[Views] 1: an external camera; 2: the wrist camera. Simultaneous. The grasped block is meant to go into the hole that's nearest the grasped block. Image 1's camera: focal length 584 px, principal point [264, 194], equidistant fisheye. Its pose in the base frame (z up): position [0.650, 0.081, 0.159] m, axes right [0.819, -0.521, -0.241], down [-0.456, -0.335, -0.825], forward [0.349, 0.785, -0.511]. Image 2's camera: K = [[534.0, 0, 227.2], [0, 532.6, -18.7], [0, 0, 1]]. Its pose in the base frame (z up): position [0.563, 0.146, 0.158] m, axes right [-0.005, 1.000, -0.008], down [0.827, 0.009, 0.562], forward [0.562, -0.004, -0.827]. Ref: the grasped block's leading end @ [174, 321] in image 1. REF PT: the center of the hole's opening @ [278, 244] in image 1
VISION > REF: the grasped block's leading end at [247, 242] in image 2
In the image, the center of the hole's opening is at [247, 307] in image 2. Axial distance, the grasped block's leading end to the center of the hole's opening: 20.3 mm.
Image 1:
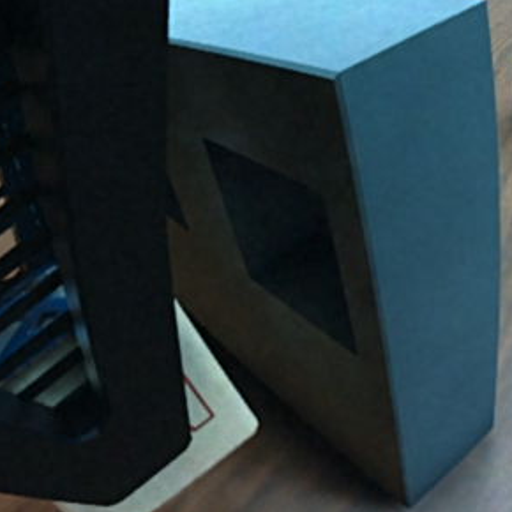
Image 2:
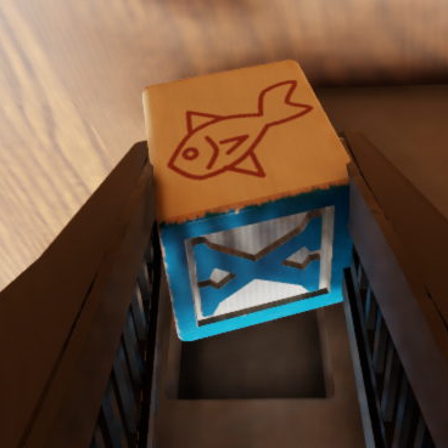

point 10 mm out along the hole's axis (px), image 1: [227, 277]
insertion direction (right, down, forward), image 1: [0.79, -0.48, 0.40]
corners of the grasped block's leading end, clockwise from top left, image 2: [160, 195], [296, 165], [353, 300], [179, 346]
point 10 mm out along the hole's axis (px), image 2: [245, 282]
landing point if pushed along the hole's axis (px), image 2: [250, 295]
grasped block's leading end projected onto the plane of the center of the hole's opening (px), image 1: [278, 253]
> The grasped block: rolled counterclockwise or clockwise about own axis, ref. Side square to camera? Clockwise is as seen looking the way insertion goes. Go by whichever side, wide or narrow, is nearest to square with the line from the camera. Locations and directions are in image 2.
counterclockwise
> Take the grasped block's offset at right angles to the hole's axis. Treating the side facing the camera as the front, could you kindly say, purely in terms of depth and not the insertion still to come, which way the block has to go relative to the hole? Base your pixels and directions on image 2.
Toward the front
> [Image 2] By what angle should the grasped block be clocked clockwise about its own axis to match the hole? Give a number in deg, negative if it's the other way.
13
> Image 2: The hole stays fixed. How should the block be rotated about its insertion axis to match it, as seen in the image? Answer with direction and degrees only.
clockwise 13 degrees
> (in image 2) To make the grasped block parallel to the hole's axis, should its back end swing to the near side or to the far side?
near side
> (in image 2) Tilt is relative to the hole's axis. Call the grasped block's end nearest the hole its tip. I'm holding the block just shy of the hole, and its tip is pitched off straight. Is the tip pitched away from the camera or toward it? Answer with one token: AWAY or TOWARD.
TOWARD
